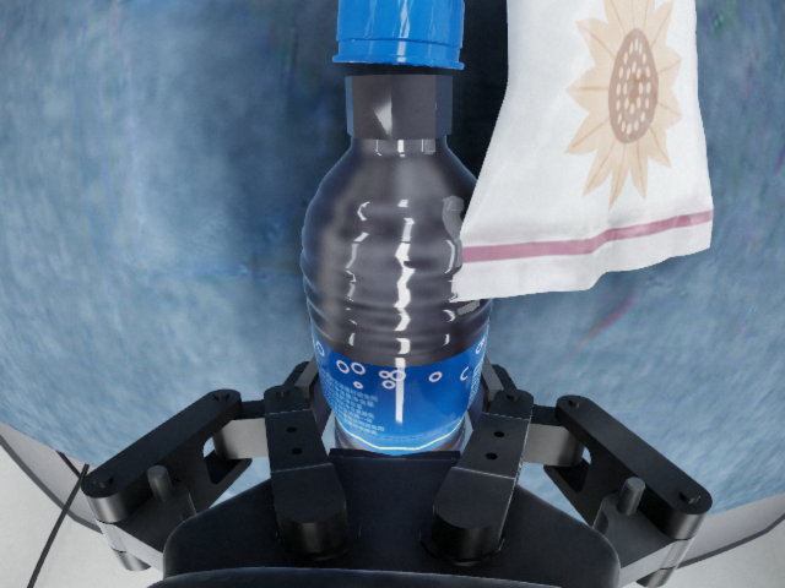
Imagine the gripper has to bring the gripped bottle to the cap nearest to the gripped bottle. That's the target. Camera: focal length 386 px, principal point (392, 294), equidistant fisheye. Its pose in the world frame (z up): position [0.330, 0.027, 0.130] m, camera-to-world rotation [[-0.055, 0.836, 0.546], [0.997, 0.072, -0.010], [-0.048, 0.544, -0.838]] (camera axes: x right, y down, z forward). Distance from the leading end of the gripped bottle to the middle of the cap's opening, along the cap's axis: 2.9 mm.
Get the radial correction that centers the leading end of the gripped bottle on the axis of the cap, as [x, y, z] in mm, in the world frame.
[0.0, -0.3, -3.6]

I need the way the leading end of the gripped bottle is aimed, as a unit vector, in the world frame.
[-1.00, -0.07, -0.02]

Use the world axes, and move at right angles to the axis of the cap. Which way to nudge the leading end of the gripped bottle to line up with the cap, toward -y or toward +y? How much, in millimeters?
-y, 0.3 mm

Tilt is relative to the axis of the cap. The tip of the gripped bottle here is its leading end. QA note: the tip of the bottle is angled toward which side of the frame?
Left

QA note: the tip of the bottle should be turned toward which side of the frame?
Right

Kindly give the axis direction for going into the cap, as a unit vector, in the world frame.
[-1.00, 0.00, 0.00]

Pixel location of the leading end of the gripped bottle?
(398, 74)

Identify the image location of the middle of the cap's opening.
(398, 63)

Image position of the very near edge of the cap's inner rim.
(398, 62)

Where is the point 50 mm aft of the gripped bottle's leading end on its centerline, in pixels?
(399, 256)

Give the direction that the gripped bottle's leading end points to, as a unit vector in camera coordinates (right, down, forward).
[-0.01, -0.85, -0.53]

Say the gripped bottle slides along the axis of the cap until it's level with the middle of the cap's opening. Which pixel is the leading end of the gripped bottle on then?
(398, 63)
